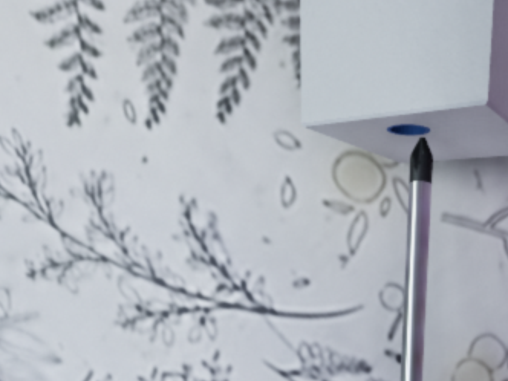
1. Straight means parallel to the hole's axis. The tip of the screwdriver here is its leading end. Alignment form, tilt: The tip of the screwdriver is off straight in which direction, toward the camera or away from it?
The tip is off straight by 7.2° away from the camera.

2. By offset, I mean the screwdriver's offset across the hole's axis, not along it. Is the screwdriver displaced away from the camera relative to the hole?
No

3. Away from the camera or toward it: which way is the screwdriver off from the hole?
toward

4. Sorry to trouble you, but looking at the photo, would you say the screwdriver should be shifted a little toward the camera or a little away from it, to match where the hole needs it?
away

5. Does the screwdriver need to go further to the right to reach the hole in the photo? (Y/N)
N
